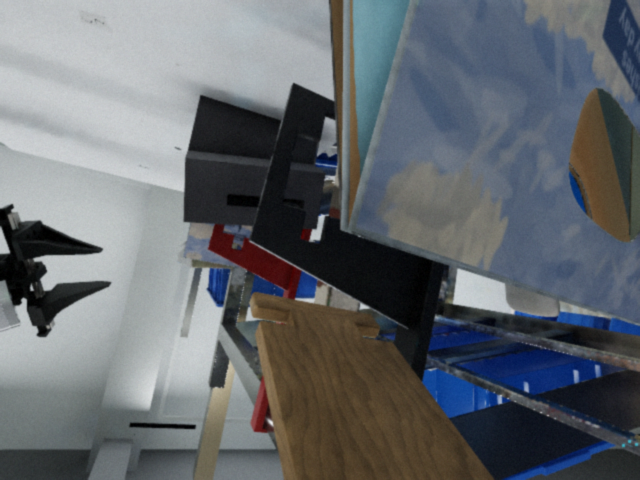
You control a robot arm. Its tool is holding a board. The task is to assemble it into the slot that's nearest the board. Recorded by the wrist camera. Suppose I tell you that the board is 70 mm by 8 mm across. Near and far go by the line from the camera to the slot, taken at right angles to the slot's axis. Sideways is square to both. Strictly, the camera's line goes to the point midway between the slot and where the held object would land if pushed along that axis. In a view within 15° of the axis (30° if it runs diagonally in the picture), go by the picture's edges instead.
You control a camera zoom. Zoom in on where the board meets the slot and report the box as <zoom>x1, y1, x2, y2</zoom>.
<zoom>100, 100, 480, 480</zoom>
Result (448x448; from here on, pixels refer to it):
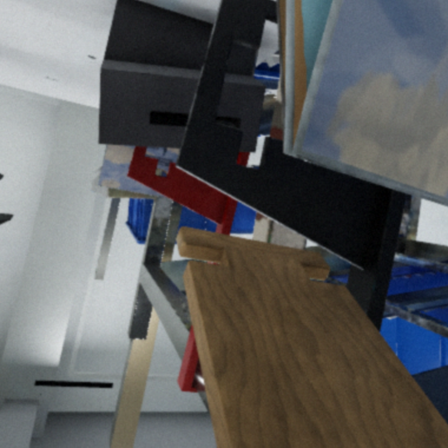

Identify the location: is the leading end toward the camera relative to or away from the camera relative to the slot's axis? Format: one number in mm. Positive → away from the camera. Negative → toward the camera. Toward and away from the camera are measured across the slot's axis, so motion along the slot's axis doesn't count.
9.1

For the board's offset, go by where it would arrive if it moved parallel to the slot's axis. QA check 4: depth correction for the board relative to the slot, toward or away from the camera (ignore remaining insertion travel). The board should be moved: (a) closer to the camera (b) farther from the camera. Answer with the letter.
a

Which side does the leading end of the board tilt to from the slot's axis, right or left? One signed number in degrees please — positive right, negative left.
-0.2

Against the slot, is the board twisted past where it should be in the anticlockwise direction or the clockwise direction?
clockwise
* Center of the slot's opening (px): (196, 121)
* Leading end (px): (252, 246)
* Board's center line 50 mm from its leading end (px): (290, 323)
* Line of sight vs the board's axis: 36.0°
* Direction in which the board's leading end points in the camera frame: [-0.28, -0.36, 0.89]

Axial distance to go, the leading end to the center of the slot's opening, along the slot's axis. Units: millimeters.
Hard to tell from this far: probably 148 to 183 mm. A closer look would settle it.
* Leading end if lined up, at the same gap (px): (253, 226)
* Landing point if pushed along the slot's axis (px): (196, 133)
